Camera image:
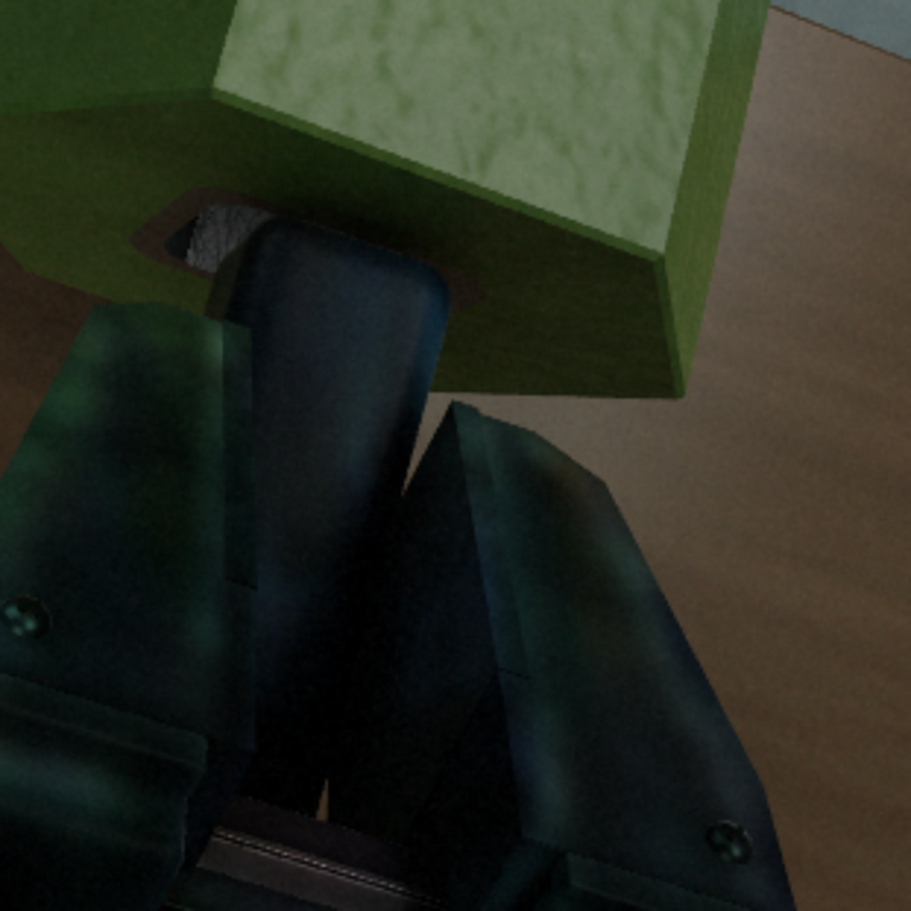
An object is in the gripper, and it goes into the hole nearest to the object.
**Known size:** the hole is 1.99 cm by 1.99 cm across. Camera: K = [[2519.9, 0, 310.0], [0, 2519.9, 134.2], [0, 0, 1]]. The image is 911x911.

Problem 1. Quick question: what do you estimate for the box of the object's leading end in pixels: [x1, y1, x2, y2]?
[223, 198, 464, 307]
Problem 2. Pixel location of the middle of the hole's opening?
(303, 266)
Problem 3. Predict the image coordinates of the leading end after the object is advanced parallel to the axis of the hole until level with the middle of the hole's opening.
(348, 227)
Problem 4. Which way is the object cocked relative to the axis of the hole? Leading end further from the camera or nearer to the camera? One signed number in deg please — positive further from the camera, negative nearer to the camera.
0
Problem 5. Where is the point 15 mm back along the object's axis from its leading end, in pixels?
(285, 450)
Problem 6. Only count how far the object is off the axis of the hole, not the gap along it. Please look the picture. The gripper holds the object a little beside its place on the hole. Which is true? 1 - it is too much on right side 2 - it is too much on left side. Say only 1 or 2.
1
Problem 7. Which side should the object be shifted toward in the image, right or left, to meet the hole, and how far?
Left, 2.5 mm
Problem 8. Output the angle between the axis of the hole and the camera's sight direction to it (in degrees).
73°
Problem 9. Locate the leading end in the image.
(340, 255)
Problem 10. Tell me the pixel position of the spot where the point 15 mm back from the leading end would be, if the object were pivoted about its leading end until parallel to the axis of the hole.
(288, 450)
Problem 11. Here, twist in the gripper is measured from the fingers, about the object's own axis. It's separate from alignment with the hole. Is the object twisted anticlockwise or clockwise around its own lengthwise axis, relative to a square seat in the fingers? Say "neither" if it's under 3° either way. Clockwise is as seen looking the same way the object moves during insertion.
neither
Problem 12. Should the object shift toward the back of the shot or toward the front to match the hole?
Toward the back
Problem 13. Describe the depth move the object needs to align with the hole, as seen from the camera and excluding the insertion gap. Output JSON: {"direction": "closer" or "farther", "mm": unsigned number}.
{"direction": "farther", "mm": 12.7}
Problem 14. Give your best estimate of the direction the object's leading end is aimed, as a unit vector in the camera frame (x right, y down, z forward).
[0.26, -0.91, 0.33]
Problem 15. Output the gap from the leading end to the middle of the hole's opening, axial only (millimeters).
2.2 mm
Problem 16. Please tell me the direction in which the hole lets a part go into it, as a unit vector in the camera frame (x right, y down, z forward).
[0.25, -0.91, 0.33]
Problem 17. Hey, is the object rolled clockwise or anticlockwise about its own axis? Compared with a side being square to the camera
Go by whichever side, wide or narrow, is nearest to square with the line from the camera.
clockwise
